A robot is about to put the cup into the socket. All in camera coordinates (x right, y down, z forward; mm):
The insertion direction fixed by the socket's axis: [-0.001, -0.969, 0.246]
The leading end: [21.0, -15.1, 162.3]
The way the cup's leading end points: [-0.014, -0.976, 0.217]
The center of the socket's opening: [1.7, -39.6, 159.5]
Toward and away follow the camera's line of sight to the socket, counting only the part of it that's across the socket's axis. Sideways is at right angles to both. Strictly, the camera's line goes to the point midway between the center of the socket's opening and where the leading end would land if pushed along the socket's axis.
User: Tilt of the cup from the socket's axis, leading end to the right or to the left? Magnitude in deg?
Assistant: left, 1°
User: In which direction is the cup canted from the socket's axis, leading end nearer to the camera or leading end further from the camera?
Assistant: nearer
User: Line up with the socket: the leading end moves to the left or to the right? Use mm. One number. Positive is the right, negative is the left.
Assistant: -19
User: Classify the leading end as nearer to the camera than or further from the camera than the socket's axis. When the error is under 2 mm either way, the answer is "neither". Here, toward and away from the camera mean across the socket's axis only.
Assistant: further
